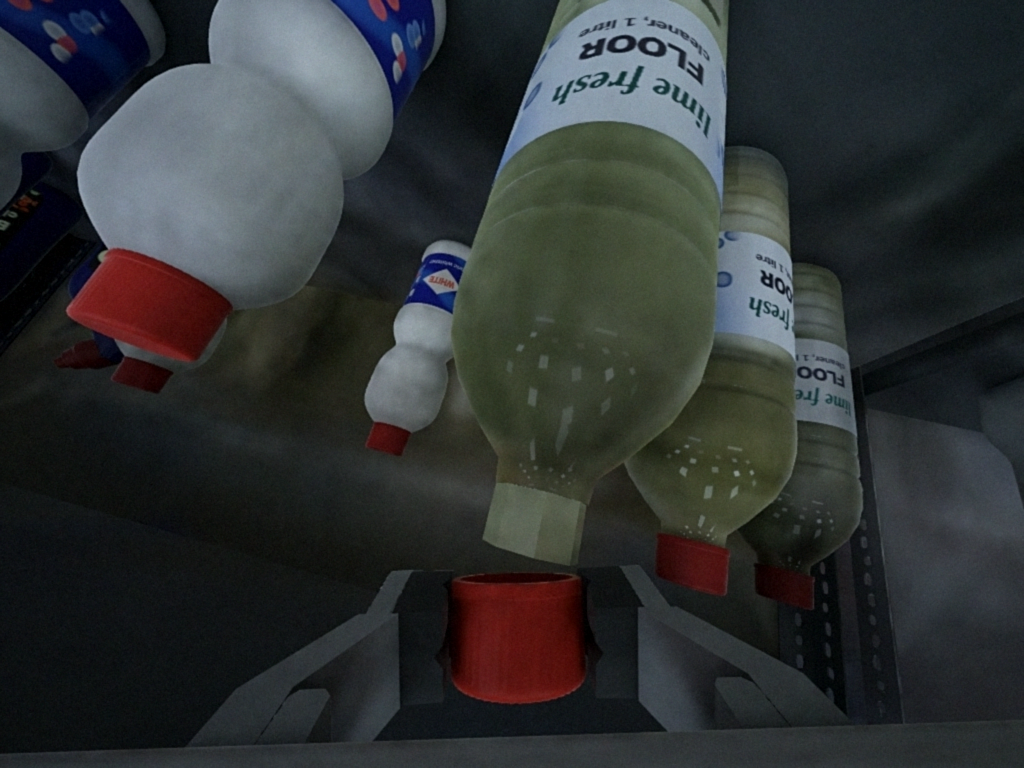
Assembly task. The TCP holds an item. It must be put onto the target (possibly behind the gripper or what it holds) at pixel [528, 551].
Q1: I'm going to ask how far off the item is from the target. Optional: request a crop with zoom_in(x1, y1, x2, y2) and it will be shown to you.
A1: zoom_in(430, 520, 670, 760)
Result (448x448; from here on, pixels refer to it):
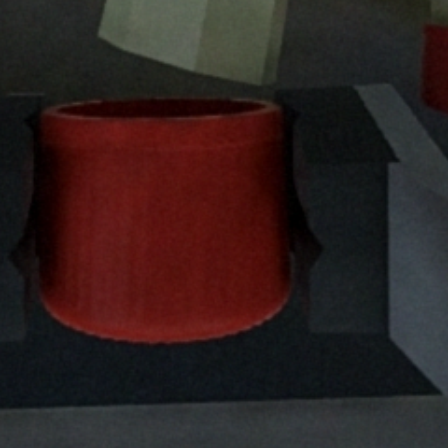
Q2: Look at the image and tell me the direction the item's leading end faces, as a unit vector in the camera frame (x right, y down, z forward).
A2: [-0.02, -0.91, 0.42]
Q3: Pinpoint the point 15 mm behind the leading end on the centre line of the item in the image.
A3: (164, 252)
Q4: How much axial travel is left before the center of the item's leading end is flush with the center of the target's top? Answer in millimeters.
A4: 5.6 mm
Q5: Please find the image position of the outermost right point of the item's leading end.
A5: (282, 104)
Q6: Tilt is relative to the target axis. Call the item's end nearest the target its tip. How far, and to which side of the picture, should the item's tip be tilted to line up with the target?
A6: 15° to the right
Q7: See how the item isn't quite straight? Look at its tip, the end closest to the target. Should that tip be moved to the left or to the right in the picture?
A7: Right
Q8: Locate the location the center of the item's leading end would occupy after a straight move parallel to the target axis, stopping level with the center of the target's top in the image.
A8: (171, 60)
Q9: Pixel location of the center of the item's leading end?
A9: (161, 106)
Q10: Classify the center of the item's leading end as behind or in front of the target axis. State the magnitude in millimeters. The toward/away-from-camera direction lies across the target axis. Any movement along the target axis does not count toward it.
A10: Hard to tell from this view: somewhere between 15.0 mm in front and 3.0 mm in front. I'd look again from closer, or from another side.
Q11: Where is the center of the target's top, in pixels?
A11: (184, 58)
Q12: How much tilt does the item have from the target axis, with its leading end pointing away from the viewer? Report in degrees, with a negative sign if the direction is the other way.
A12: 4
